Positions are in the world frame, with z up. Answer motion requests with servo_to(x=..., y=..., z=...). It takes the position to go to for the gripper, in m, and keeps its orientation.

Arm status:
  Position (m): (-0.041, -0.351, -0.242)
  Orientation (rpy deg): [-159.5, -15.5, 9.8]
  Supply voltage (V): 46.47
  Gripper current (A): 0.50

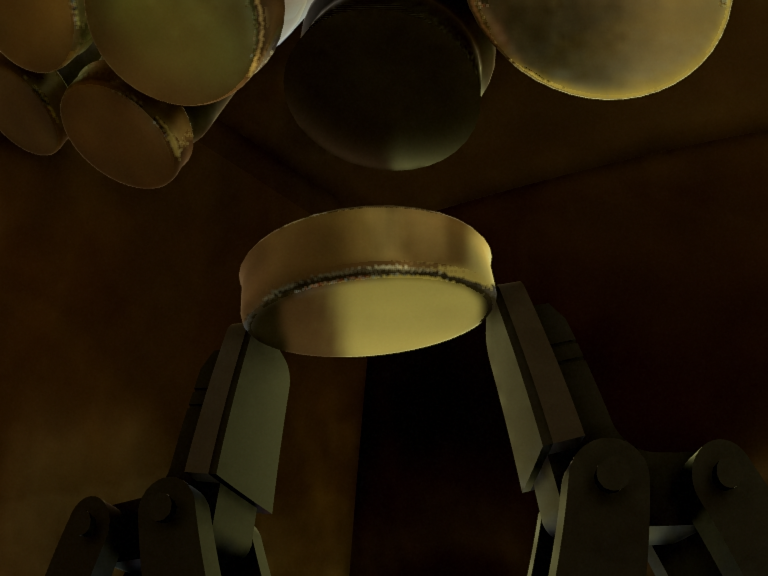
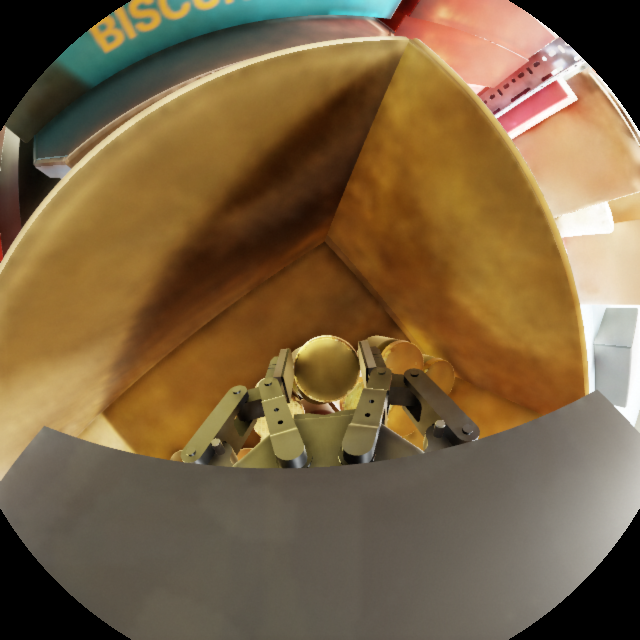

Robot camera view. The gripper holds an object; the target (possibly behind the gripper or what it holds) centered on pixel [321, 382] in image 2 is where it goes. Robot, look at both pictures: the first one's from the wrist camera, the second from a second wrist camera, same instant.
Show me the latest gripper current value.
0.50 A
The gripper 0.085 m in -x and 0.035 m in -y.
servo_to(x=-0.126, y=-0.386, z=-0.242)
